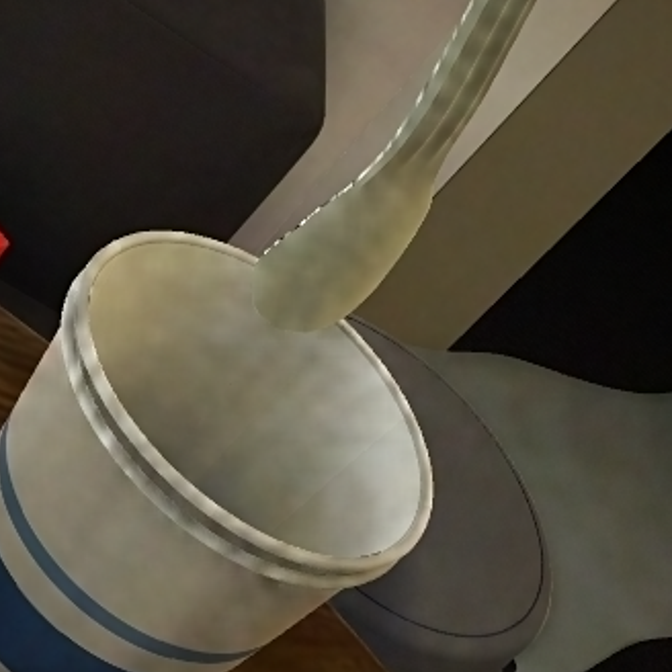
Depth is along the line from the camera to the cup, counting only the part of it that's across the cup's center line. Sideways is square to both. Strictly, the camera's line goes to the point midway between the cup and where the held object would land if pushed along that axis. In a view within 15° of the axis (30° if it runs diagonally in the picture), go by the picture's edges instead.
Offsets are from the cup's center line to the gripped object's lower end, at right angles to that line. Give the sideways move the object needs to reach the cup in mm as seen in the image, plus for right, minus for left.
+1.2 mm

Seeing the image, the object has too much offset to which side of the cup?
The left

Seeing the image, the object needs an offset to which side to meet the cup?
The right

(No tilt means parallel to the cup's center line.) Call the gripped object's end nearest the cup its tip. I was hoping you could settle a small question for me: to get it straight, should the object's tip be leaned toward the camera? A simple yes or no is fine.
Yes

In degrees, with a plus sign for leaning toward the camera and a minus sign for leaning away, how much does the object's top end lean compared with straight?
+21.9°

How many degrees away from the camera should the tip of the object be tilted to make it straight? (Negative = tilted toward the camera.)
-21.9°

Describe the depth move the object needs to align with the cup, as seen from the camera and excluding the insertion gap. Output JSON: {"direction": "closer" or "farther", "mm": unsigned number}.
{"direction": "farther", "mm": 3.7}

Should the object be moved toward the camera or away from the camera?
away from the camera

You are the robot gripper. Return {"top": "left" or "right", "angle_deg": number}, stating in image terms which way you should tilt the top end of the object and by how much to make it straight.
{"top": "right", "angle_deg": 7.4}
